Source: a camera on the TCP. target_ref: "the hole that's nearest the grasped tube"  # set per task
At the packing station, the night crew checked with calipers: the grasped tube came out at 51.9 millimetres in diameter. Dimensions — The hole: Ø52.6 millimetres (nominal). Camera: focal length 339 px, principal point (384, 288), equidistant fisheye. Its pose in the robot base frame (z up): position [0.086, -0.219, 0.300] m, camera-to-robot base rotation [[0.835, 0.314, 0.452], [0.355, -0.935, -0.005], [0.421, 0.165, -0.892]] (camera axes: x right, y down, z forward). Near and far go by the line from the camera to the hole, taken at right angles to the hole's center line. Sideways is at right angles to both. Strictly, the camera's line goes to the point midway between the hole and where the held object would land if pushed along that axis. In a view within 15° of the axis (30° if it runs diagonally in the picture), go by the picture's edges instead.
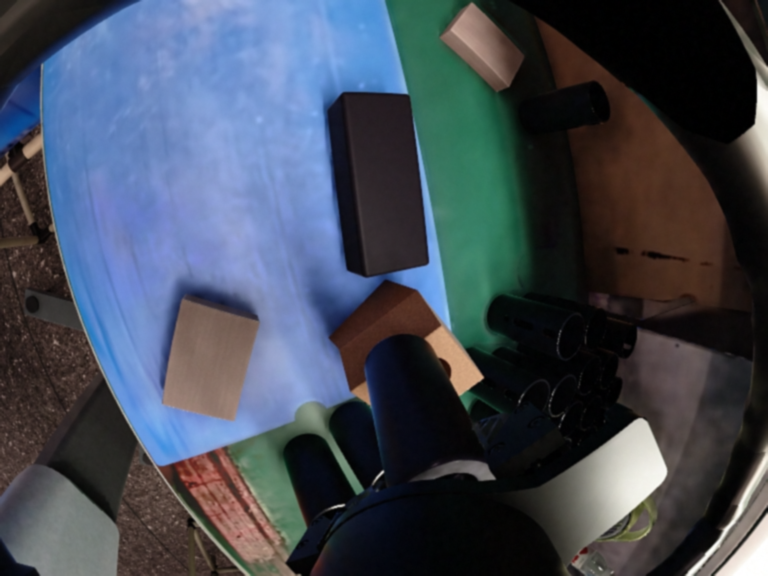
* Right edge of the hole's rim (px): (450, 367)
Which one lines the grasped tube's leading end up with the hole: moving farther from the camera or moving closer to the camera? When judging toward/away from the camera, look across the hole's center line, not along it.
Farther
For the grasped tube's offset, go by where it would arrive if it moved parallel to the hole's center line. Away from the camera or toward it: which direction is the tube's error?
Toward the camera.
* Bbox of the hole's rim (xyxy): [389, 356, 451, 404]
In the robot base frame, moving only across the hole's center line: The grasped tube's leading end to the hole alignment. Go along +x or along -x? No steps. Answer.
+x
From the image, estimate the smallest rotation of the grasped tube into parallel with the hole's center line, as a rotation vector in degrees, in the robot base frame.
[5, 10, 4]
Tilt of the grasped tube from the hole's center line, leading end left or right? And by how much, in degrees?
Right, 3°
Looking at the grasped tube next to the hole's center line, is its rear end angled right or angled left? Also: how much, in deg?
Left, 3°
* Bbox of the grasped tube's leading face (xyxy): [364, 333, 435, 393]
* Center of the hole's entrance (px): (421, 381)
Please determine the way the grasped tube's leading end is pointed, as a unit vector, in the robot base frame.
[0.18, 0.27, -0.95]
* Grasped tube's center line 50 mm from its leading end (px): (416, 410)
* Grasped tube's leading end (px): (400, 365)
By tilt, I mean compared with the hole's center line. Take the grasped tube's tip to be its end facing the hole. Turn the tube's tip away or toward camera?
toward
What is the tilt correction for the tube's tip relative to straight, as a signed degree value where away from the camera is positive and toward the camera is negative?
-11°
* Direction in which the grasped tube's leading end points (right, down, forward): [-0.15, -0.35, 0.92]
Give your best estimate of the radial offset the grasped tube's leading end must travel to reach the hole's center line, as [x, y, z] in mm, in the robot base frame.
[31.3, -14.1, -5.5]
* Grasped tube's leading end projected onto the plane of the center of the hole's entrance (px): (398, 360)
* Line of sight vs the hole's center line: 51°
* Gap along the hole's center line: 5.5 mm
